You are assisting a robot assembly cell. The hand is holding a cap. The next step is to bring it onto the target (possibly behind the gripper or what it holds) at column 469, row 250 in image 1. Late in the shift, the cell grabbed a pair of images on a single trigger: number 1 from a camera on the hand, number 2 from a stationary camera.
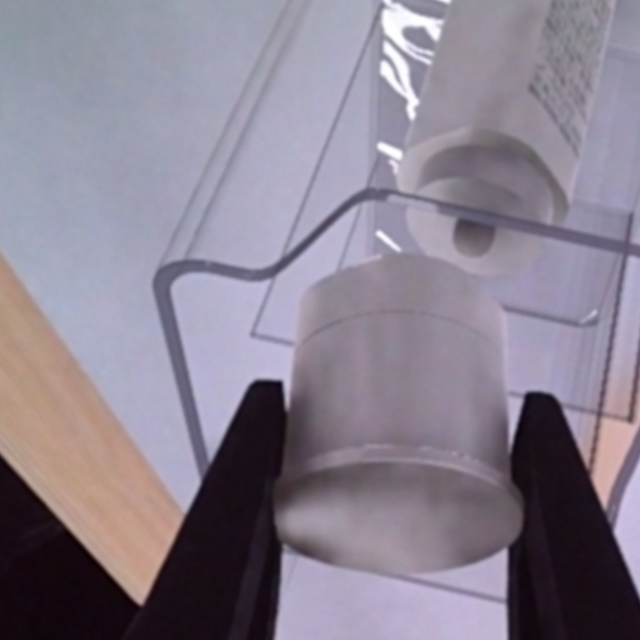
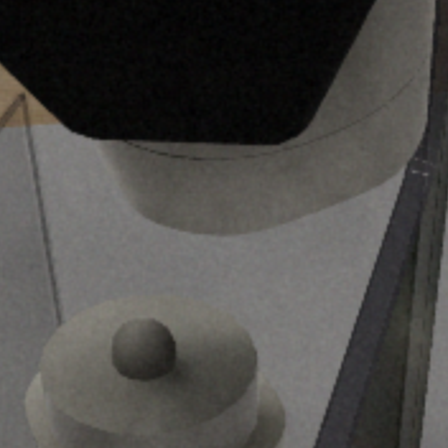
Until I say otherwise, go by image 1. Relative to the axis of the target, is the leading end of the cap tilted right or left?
left
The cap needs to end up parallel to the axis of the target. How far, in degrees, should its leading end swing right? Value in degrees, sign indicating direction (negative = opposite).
12
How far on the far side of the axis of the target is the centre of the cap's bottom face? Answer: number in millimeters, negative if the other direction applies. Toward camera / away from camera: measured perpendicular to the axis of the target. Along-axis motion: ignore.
-7.8
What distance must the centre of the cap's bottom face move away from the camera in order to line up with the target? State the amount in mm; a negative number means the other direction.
7.8
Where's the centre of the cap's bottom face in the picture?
(402, 320)
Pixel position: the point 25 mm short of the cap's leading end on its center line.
(395, 513)
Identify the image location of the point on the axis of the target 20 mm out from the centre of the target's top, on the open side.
(435, 373)
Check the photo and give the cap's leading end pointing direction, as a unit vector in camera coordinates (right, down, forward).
[0.00, -0.84, 0.54]
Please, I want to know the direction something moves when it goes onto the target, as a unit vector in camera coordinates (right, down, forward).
[0.21, -0.82, 0.53]
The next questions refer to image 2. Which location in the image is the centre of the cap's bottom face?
(247, 119)
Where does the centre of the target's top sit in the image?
(141, 327)
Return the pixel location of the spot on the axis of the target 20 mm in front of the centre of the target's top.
(121, 137)
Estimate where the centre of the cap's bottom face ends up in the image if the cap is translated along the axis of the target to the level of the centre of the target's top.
(252, 307)
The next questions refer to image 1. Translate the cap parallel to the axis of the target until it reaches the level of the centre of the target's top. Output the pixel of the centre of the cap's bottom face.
(438, 200)
